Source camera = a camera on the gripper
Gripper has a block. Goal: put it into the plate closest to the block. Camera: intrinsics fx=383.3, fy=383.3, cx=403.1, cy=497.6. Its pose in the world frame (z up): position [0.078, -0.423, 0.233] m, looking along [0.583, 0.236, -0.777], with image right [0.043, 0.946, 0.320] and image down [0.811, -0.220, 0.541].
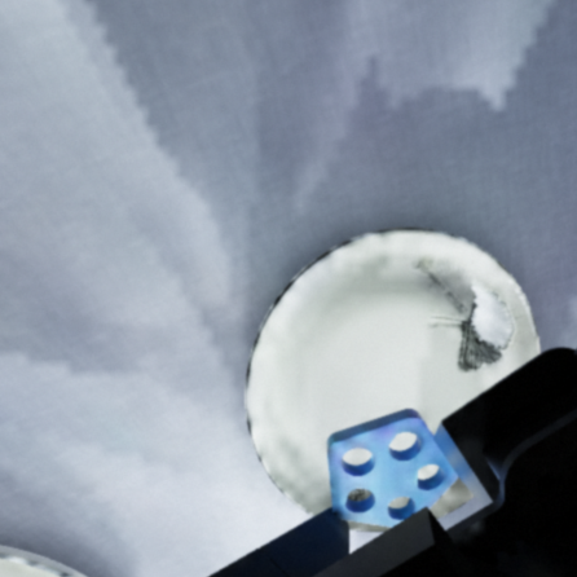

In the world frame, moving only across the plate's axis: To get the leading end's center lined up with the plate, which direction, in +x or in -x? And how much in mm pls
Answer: +x, 10 mm
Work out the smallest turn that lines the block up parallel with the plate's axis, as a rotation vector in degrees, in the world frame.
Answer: [-8, -3, 0]
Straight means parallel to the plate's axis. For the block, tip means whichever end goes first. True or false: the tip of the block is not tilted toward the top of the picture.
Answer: False
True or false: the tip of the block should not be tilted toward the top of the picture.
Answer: True
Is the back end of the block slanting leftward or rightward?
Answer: It slants leftward.
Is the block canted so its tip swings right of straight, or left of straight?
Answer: Right
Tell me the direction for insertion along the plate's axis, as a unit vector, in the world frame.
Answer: [0.00, 0.00, -1.00]
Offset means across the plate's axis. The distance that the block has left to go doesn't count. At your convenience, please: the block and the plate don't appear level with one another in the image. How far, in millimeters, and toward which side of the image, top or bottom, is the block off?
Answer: Toward the top, 8 mm
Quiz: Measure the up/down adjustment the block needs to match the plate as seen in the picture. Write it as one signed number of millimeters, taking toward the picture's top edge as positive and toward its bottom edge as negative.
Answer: -8 mm
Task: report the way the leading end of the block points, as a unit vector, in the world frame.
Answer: [-0.04, 0.14, -0.99]
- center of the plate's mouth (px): (408, 412)
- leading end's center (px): (387, 469)
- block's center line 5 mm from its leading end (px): (389, 476)
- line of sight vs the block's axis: 34 degrees
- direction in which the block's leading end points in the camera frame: [-0.18, -0.60, 0.78]
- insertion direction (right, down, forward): [-0.32, -0.54, 0.78]
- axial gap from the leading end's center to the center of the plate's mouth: 72 mm
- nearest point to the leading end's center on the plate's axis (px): (462, 472)
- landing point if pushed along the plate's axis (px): (350, 406)
